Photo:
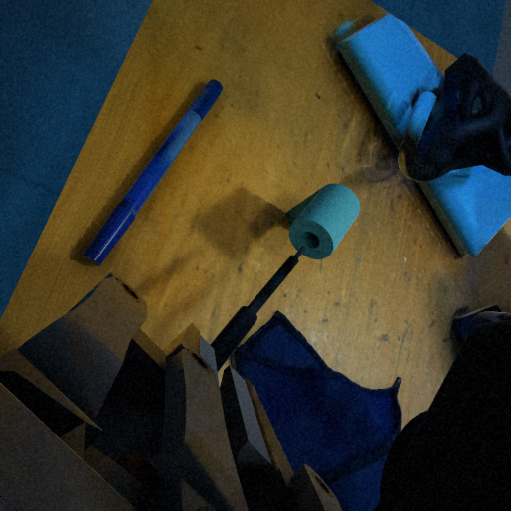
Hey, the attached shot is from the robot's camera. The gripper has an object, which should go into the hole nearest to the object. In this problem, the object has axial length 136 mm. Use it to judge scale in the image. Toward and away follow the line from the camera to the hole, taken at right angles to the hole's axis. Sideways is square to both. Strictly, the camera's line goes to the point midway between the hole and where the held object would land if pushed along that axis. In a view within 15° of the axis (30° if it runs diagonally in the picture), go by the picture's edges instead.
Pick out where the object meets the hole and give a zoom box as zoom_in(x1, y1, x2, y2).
zoom_in(250, 200, 350, 300)
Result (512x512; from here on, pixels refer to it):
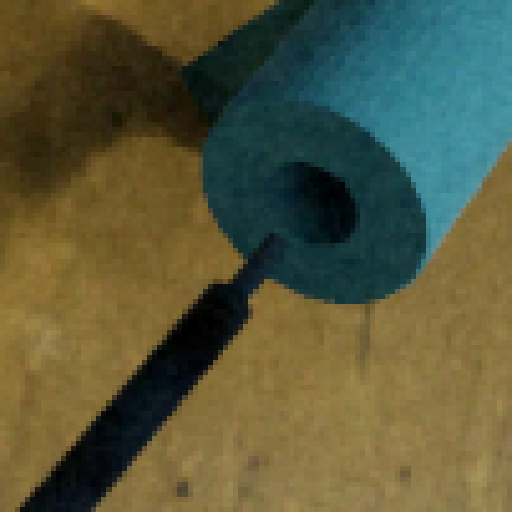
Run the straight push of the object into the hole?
Yes. It's lined up and straight, so slide it straight in.
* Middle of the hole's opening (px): (311, 204)
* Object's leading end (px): (277, 244)
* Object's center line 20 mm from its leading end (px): (168, 379)
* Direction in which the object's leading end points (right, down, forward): [0.53, -0.58, 0.62]
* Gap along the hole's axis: 6 mm
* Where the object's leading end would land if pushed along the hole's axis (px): (308, 203)
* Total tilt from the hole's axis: 1°
